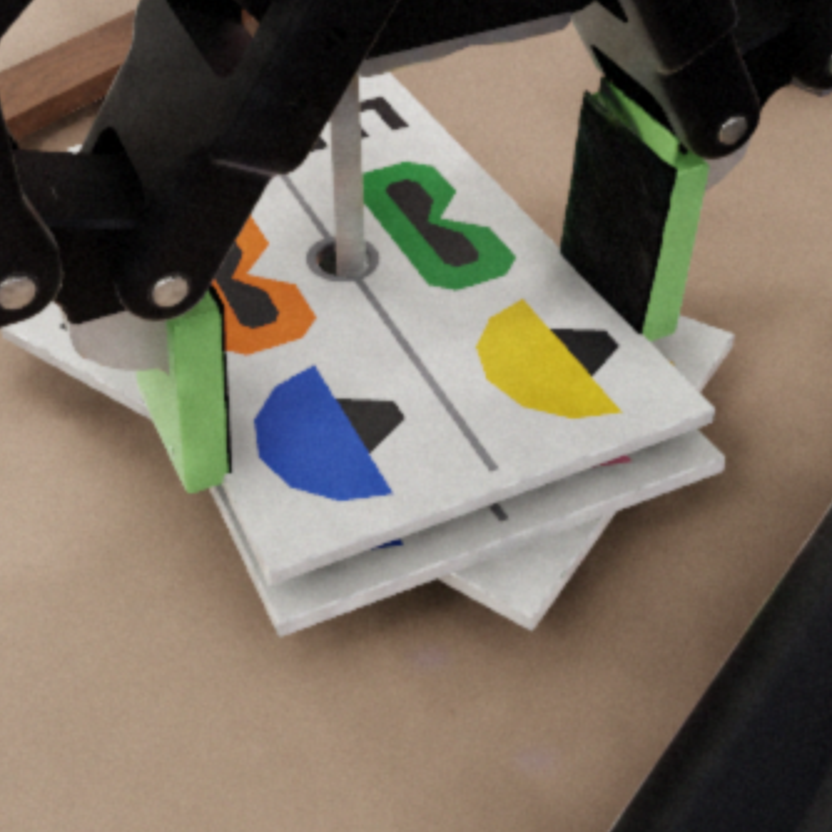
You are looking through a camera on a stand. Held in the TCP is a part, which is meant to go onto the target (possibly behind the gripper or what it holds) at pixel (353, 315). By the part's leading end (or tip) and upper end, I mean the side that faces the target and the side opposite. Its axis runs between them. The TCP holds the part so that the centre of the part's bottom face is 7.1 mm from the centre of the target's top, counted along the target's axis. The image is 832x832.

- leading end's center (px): (342, 272)
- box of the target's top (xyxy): [81, 131, 730, 626]
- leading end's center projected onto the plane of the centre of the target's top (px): (344, 304)
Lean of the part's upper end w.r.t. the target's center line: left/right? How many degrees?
right, 2°
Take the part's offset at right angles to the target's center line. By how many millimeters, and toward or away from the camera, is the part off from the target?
3 mm away from the camera.
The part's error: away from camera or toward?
Away from the camera.
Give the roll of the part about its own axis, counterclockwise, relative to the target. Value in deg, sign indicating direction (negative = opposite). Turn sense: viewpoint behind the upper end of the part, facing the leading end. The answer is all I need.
0
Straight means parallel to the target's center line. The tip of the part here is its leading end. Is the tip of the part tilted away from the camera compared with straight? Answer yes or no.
yes
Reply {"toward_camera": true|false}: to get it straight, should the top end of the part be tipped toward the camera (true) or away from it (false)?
{"toward_camera": false}
